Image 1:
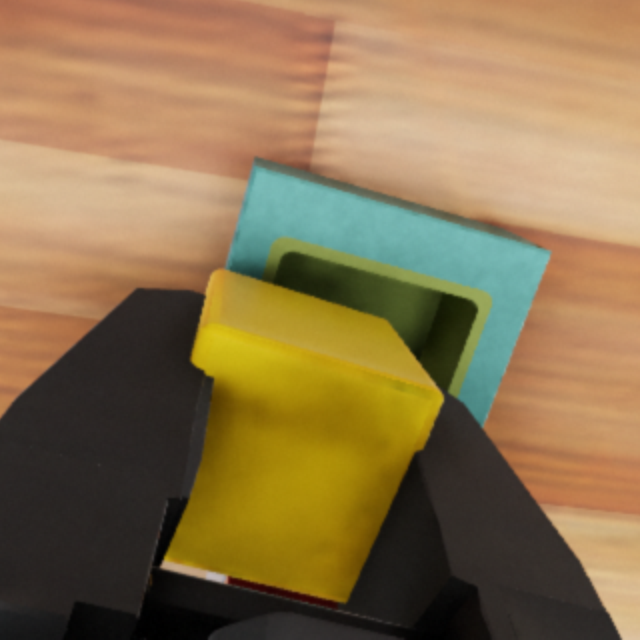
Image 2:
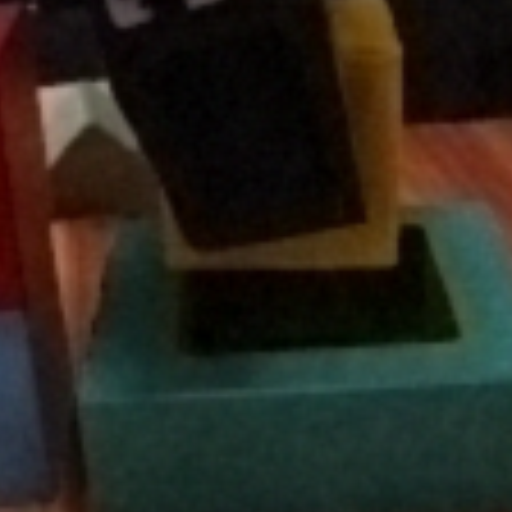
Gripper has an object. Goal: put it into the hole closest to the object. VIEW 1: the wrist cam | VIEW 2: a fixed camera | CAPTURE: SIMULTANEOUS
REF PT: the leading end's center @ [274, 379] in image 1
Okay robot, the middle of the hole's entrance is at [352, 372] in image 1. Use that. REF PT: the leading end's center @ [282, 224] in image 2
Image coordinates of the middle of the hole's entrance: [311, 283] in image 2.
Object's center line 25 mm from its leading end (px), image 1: [285, 458]
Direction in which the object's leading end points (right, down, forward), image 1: [-0.09, -0.23, 0.97]
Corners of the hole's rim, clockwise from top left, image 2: [184, 237], [422, 224], [463, 341], [175, 356]
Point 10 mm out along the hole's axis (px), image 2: [308, 212]
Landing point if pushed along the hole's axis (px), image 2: [283, 244]
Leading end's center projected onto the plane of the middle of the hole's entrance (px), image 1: [274, 371]
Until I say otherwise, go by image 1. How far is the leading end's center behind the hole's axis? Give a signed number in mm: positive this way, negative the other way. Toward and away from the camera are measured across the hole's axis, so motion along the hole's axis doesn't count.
-3
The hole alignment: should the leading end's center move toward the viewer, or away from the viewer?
Away
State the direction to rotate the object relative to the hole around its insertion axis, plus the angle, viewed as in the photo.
counterclockwise, 2.8°
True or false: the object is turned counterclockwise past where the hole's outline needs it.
False
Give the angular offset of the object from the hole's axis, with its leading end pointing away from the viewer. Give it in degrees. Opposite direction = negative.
1.2
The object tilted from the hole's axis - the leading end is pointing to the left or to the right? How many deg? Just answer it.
Left, 1.4°
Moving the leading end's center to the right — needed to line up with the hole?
Yes
